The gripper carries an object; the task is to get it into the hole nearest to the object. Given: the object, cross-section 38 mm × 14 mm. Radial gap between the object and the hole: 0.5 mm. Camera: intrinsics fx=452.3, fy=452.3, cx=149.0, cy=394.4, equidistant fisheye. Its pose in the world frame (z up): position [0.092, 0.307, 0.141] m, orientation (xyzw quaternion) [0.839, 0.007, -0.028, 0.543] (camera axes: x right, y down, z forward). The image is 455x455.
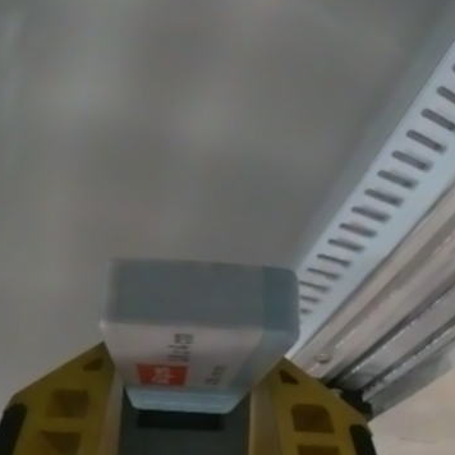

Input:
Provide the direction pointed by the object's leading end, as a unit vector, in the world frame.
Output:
[0.00, -0.97, -0.24]

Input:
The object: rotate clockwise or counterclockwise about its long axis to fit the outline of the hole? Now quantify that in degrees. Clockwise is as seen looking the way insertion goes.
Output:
Counterclockwise, 1°

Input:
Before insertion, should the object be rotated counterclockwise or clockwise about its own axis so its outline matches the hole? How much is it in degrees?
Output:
Counterclockwise, 1°

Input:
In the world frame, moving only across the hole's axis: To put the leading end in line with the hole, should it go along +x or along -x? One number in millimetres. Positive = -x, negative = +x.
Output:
-0.3

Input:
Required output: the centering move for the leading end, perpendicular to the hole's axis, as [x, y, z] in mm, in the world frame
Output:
[0.3, 0.0, 0.3]

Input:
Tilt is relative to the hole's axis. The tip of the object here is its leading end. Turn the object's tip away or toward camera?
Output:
toward

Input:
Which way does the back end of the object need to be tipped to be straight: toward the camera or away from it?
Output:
The back end needs to be tipped away from the camera.

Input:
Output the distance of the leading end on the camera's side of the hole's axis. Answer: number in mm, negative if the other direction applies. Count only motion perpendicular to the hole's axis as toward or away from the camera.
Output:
-0.3

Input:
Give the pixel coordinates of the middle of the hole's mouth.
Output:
(180, 413)

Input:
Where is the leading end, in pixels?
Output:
(182, 393)

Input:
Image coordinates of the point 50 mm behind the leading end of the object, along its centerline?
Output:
(188, 362)

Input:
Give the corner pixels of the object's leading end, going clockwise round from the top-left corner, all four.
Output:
(137, 373), (228, 378), (227, 413), (135, 408)

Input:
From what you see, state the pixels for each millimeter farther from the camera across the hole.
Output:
2.1

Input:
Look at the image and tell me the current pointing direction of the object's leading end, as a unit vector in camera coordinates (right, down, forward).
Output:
[0.03, 0.18, 0.98]

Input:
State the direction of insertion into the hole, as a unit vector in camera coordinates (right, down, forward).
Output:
[0.02, 0.41, 0.91]

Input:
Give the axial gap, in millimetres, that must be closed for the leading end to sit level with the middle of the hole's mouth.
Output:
20.2 mm

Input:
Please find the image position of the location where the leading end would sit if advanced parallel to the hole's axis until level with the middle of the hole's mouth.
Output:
(179, 412)

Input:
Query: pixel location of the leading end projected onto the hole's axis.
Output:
(182, 394)
